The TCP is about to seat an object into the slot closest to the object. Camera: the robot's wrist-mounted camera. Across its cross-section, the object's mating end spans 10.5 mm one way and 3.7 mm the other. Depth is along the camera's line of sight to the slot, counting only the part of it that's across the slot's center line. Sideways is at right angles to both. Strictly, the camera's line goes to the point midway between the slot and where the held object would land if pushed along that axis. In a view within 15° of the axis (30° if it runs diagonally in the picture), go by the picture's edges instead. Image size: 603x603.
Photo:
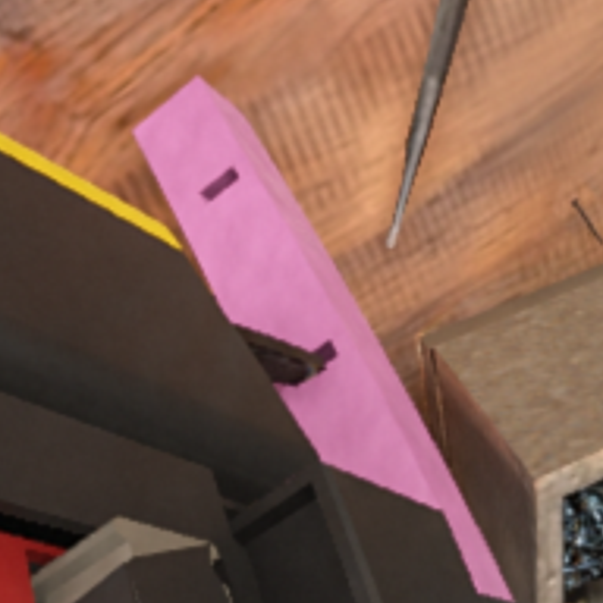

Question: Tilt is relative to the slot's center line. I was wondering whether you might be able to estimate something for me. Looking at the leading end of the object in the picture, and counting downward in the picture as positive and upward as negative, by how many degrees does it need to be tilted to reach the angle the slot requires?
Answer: +7°
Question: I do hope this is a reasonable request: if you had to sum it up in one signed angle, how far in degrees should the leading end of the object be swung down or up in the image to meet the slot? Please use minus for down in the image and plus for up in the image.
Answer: -7°
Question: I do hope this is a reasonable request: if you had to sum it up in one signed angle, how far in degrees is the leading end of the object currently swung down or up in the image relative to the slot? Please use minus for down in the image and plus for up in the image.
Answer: +7°
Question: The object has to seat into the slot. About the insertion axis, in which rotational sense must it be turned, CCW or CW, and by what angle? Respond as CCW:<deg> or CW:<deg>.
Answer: CCW:8
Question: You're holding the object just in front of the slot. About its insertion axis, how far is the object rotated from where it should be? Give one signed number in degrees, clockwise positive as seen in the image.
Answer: +8°
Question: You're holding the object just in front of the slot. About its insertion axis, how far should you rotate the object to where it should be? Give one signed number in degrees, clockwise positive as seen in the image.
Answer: -8°
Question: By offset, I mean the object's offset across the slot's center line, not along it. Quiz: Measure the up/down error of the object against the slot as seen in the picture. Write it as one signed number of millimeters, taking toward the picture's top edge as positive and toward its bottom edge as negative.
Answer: -3 mm
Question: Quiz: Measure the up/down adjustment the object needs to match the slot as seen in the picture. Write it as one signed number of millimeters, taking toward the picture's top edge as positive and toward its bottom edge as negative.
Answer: +3 mm
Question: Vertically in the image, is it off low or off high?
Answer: Low
